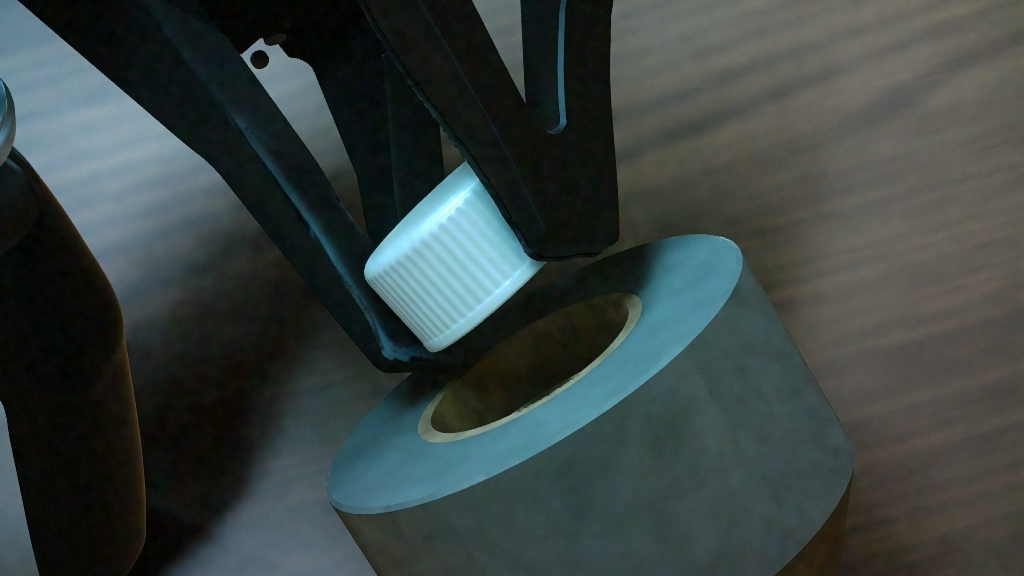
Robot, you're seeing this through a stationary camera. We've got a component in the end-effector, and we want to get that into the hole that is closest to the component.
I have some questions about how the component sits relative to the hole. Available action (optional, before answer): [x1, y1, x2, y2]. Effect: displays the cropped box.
[320, 120, 730, 530]
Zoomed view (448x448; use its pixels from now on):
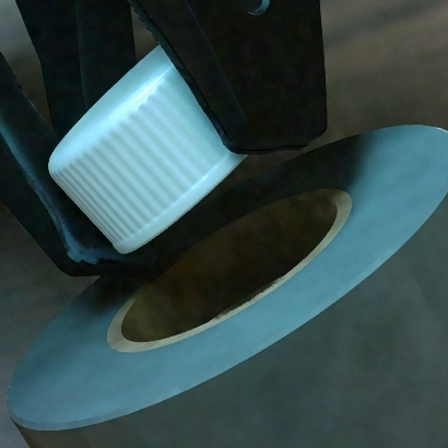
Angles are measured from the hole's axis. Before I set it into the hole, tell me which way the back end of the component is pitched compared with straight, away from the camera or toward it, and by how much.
Away from the camera by 7°
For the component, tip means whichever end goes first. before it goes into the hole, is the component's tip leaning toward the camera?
yes
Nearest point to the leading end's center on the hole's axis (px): x=185, y=198
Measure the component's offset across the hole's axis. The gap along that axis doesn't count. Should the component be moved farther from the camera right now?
No
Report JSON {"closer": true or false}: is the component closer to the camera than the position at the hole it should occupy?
{"closer": false}
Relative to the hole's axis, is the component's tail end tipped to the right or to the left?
Left
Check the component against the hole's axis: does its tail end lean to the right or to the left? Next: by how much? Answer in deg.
Left, 12°
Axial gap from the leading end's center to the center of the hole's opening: 11 mm
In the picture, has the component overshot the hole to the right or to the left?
It has overshot to the right.
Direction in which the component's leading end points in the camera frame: [0.68, 0.72, 0.13]
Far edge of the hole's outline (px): x=211, y=239
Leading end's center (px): x=208, y=172
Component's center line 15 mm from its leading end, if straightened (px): x=148, y=73
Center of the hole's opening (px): x=228, y=268
